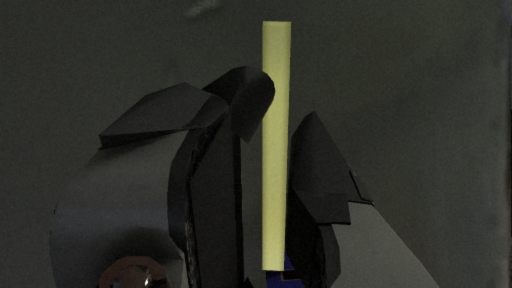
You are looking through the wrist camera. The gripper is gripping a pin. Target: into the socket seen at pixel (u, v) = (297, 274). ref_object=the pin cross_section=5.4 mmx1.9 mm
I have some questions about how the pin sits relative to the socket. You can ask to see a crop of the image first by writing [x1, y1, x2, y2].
[180, 128, 340, 288]
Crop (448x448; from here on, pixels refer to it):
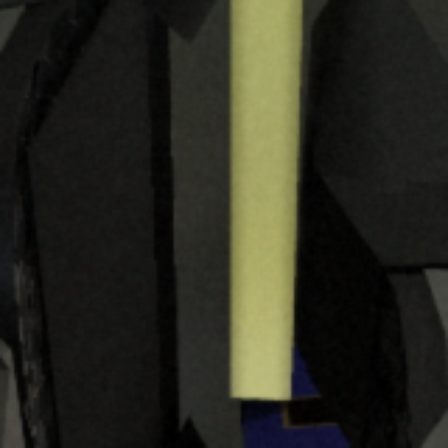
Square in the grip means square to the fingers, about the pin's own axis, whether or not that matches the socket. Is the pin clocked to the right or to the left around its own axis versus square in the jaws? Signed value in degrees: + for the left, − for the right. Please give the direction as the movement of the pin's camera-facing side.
1.9
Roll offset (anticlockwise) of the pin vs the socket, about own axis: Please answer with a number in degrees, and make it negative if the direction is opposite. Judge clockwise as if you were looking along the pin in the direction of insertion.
-5.3
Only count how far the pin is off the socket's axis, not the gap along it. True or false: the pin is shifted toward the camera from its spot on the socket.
False
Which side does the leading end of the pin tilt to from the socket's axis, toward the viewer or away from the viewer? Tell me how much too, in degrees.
away, 12.9°
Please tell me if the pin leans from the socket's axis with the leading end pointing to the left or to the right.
left
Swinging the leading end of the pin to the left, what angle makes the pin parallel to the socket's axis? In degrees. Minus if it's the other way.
-2.9
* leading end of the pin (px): (261, 390)
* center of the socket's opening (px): (330, 410)
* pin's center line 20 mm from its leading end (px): (263, 224)
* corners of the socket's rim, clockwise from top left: (286, 399), (369, 394), (374, 420), (289, 425)
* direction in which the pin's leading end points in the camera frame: [0.01, 0.82, 0.57]
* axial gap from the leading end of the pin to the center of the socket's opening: 1 mm
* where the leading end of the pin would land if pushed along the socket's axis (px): (261, 401)
